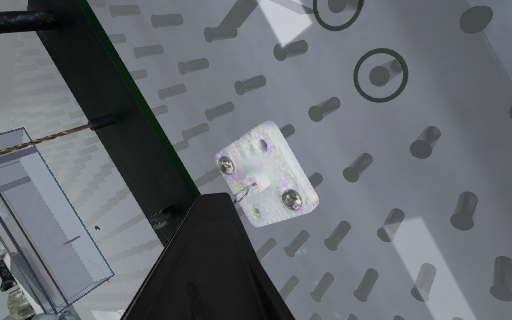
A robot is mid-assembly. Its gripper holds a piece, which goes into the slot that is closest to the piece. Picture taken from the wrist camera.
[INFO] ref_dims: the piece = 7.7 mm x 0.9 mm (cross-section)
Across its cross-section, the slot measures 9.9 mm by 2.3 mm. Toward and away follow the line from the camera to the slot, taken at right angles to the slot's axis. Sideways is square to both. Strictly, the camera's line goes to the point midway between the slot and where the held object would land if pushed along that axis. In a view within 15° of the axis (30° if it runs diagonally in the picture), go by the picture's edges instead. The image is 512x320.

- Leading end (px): (248, 190)
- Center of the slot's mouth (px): (249, 187)
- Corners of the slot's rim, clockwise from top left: (241, 188), (255, 181), (257, 186), (243, 193)
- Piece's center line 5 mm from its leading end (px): (241, 195)
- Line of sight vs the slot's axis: 50°
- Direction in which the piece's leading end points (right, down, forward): [0.61, -0.37, 0.70]
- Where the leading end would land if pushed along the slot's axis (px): (250, 189)
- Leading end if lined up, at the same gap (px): (247, 188)
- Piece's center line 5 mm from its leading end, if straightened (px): (241, 195)
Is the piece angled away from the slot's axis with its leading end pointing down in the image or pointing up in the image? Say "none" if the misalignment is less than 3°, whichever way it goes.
none
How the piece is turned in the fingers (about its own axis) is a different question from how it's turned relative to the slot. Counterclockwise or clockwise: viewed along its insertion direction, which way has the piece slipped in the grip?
It has slipped counterclockwise in the grip.
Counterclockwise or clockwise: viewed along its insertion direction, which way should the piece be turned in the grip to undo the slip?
It should be turned clockwise in the grip.
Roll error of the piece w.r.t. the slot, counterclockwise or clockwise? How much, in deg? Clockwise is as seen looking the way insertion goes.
Counterclockwise, 30°
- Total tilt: 0°
